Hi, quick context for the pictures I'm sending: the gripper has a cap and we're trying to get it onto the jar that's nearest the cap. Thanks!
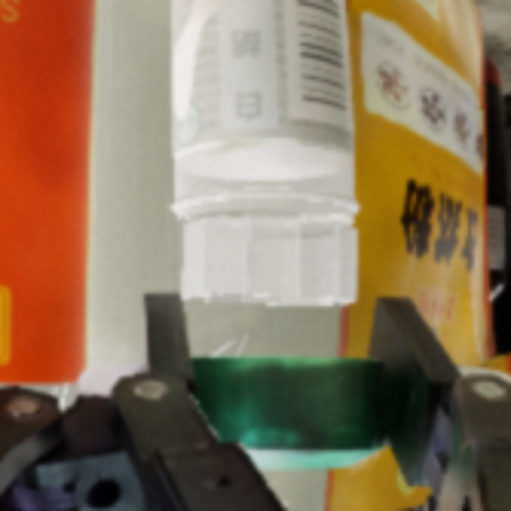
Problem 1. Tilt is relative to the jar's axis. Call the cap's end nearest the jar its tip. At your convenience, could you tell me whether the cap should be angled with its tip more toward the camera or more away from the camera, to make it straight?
Toward

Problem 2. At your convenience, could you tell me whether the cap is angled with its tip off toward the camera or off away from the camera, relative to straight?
Away

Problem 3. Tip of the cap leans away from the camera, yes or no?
Yes

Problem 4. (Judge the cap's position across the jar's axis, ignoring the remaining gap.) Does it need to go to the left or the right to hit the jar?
left

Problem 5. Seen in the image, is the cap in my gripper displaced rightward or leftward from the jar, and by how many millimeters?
Rightward, 2.8 mm
